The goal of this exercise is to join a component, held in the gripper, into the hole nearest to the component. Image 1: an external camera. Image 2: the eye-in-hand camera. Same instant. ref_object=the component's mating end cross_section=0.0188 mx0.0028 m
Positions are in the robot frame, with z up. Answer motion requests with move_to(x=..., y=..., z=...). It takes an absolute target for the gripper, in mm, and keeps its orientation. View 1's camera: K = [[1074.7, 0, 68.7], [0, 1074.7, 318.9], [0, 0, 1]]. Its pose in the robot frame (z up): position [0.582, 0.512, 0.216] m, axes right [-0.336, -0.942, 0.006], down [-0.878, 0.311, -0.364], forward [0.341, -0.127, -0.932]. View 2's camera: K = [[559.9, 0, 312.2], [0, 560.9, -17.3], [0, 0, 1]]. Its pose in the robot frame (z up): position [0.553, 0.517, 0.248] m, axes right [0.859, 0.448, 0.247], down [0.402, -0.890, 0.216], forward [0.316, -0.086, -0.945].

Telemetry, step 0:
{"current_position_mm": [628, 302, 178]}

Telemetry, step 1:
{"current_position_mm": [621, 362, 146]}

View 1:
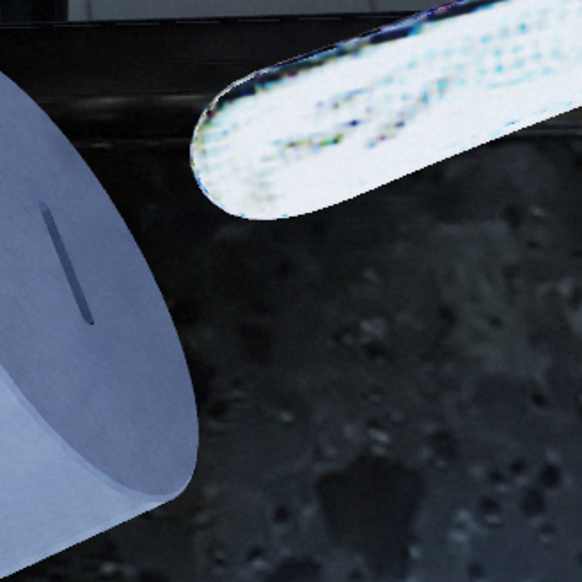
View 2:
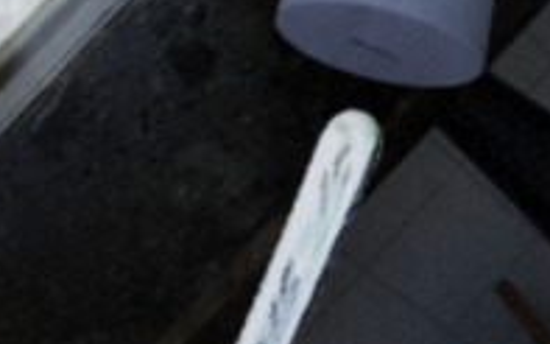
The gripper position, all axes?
[621, 362, 146]
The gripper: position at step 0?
[628, 302, 178]
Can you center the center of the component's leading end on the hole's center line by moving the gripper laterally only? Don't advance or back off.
move_to(x=619, y=362, z=146)
